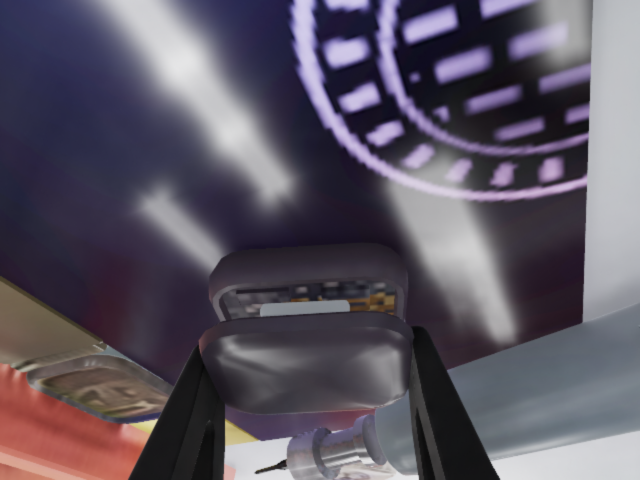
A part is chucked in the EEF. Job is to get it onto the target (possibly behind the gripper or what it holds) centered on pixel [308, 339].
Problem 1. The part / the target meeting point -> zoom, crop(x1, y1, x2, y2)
crop(140, 120, 500, 480)
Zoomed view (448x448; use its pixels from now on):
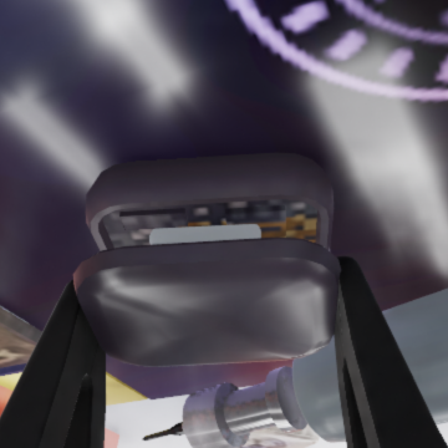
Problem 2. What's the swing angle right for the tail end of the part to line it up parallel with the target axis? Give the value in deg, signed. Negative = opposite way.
0
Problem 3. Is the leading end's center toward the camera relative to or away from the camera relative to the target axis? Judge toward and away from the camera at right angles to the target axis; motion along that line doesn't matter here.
toward
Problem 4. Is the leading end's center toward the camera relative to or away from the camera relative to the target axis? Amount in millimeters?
toward, 8.7 mm
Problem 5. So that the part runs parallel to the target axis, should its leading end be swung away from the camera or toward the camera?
toward
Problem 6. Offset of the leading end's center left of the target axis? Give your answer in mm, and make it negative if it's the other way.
-0.3
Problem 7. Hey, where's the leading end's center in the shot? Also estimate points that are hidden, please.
[211, 301]
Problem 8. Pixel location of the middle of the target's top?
[210, 272]
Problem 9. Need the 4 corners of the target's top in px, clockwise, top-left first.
[146, 243], [262, 238], [264, 298], [166, 302]
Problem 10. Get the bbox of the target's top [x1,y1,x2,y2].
[146, 238, 264, 302]
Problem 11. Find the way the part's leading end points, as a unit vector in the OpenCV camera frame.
[-0.02, -0.72, 0.69]
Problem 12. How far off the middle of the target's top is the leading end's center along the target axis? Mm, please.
9.8 mm
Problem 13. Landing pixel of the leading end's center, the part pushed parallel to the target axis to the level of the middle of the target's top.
[211, 250]
